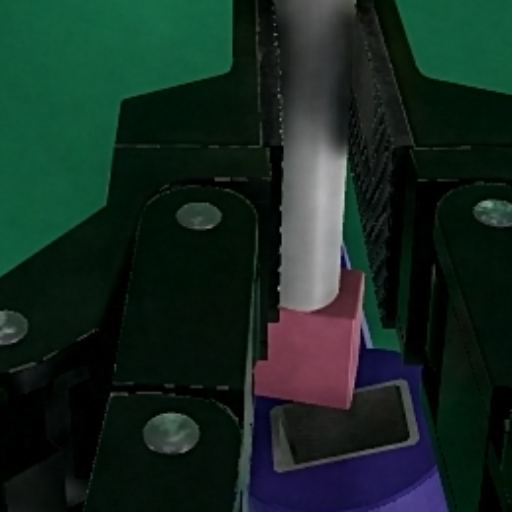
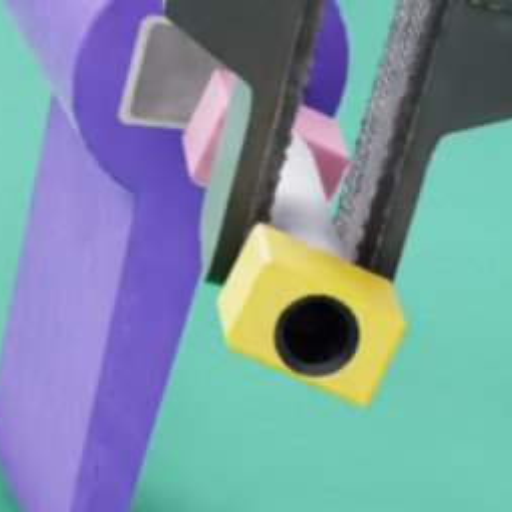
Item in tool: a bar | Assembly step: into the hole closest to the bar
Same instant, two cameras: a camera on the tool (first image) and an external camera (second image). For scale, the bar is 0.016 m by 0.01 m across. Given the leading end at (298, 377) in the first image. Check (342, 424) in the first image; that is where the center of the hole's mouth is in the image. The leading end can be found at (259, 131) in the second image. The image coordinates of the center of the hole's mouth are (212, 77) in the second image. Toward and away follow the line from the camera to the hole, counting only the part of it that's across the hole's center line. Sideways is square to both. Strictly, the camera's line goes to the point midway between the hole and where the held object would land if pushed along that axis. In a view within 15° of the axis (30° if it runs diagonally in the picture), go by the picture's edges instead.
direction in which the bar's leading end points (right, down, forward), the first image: [0.02, 0.82, 0.57]
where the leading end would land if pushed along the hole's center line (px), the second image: (241, 103)
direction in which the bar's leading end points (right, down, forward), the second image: [-0.02, -0.30, 0.95]
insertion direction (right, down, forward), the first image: [0.28, 0.86, 0.42]

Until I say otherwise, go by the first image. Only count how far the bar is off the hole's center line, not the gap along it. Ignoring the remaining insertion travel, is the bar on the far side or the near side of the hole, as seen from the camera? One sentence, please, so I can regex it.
It is on the far side.

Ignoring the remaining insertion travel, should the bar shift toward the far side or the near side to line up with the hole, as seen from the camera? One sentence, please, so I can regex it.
It should shift toward the near side.

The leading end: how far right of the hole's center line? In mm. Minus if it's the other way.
-4.0

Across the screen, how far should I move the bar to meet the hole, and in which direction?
4.0 mm to the right
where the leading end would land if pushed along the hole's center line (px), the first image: (310, 417)

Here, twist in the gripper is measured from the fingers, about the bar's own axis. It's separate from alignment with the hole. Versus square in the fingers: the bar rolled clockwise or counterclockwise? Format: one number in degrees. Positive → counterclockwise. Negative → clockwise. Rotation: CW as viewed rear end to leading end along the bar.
-12

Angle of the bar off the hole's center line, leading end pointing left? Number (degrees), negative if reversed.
14
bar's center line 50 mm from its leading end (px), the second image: (291, 246)
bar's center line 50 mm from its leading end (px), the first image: (309, 92)
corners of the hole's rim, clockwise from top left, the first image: (277, 409), (399, 383), (411, 440), (282, 467)
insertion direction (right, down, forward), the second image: [-0.24, -0.48, 0.85]

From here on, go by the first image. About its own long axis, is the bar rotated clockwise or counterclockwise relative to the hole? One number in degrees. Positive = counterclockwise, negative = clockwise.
-14

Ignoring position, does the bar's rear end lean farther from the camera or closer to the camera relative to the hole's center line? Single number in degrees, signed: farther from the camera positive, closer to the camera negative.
-11

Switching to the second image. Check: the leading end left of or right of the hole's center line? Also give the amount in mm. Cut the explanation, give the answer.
right, 1.2 mm
